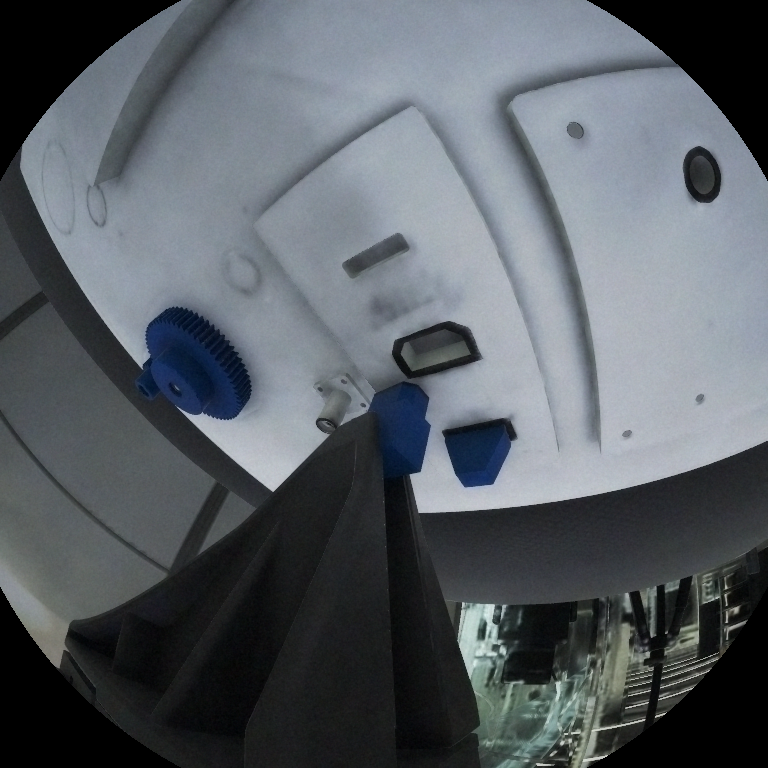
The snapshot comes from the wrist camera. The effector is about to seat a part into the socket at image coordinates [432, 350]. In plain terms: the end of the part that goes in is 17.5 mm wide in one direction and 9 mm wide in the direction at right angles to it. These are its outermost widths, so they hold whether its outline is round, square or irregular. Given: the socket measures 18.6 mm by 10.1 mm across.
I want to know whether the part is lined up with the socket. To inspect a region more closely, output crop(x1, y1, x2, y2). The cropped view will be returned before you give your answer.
crop(330, 310, 540, 520)
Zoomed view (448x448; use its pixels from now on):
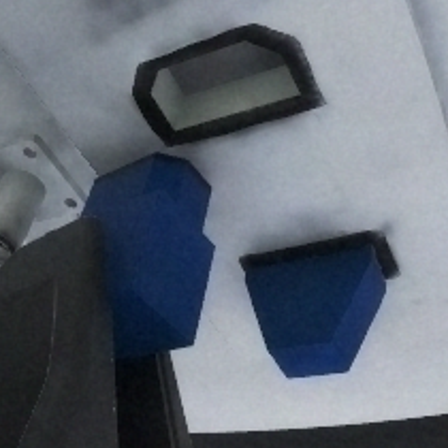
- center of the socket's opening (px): (218, 87)
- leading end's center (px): (144, 186)
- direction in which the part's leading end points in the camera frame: [0.26, -0.67, 0.70]
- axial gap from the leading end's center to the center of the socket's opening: 2.4 mm
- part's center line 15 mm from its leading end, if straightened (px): (116, 269)
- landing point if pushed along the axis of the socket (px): (148, 174)

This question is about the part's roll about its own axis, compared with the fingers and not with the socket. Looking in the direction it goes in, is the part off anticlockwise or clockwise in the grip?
anticlockwise

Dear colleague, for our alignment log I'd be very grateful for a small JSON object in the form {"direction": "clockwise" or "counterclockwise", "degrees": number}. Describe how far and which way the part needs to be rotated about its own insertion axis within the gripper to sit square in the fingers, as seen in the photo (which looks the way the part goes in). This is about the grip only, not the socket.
{"direction": "clockwise", "degrees": 10}

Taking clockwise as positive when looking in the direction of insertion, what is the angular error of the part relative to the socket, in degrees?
-8°

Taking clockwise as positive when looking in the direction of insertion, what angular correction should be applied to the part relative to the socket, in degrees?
8°

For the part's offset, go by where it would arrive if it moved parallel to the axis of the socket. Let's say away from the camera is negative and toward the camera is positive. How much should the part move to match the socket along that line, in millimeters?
+18.7 mm

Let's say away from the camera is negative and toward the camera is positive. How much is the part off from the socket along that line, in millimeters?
-18.7 mm
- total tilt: 0°
